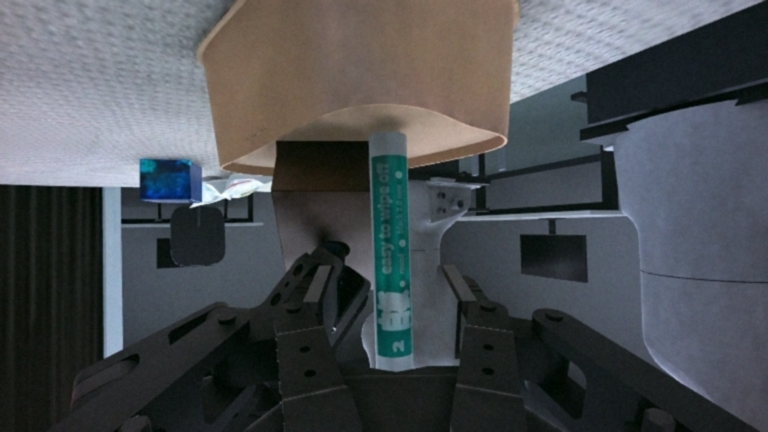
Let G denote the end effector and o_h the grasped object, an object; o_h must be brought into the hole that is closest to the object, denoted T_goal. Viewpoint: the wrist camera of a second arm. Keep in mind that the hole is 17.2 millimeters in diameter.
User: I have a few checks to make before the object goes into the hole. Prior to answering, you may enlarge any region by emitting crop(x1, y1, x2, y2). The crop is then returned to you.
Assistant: crop(290, 200, 390, 300)
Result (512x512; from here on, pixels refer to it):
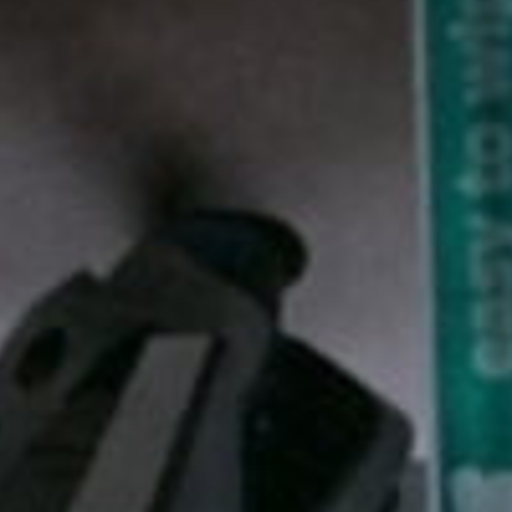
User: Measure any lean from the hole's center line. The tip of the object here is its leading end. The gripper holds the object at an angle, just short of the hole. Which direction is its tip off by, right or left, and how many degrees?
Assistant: Right, 6 degrees
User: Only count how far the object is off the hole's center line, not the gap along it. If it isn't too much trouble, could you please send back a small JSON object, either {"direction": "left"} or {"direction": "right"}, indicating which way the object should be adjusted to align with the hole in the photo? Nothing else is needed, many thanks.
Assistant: {"direction": "right"}
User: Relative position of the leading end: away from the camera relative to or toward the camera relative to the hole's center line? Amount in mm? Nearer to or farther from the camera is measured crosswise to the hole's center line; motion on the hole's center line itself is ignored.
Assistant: toward, 1.6 mm
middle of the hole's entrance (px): [227, 259]
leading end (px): [209, 263]
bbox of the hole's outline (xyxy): [144, 208, 308, 307]
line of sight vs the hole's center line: 53°
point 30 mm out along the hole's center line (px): [227, 511]
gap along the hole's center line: 1.6 mm
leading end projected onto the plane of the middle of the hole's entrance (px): [209, 250]
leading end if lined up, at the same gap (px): [227, 271]
